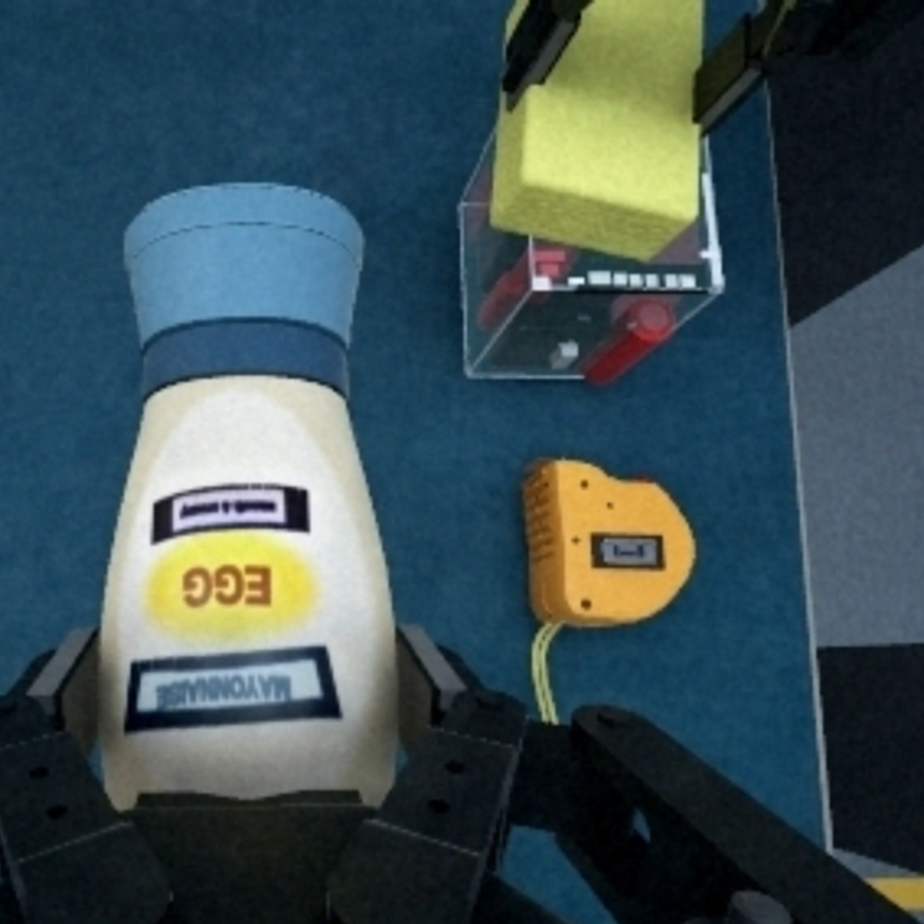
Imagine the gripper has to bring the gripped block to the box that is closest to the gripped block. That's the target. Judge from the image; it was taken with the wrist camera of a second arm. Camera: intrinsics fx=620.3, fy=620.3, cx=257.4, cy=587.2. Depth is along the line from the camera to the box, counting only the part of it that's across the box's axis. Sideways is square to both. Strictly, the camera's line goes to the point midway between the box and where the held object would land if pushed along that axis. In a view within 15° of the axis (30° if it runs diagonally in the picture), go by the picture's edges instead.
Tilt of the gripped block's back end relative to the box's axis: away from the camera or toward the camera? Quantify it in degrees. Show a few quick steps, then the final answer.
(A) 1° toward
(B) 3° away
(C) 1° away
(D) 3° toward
Leading end at (574,142)
20 mm back along its center line: (607,98)
If it were straight, that would be at (602,98)
The difference has a component of 2.7 px away from the camera
At about 2.28 px/mm, that's 2.7 / 2.28 = 1.2 mm
Its back end leans asin(1.2 / 20) = 3° that way, so its leading end points toward the camera
Answer: B
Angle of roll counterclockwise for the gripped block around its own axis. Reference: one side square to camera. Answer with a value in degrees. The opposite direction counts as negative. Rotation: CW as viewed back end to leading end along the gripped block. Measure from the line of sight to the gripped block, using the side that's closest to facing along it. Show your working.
Across its leading end, its midline runs from (496,123) to (651,160)
Square to the camera, that would run from (509,91) to (640,193)
So it's rolled about 29° counterclockwise
Answer: 29
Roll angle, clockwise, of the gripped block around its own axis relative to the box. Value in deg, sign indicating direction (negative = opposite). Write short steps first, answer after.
Across its leading end, its midline runs from (496,123) to (651,160)
Matched to the box, that would run from (496,133) to (650,151)
So it's rolled about 7° clockwise
Answer: 7
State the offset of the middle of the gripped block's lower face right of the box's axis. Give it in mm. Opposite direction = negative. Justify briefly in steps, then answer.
Leading end at (574,142), box at (620,179)
Gap along the axis ≈ 4.4 mm
Pushed straight on, it lands at (569,151)
Its miss has a component of 58.3 px left
Scale that way ≈ 2.37 px/mm
Offset = 58.3 / 2.37 = 24.6 mm
Answer: -24.6
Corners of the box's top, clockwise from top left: (519,68), (703,72), (726,296), (532,293)
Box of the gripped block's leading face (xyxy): [487, 23, 655, 264]
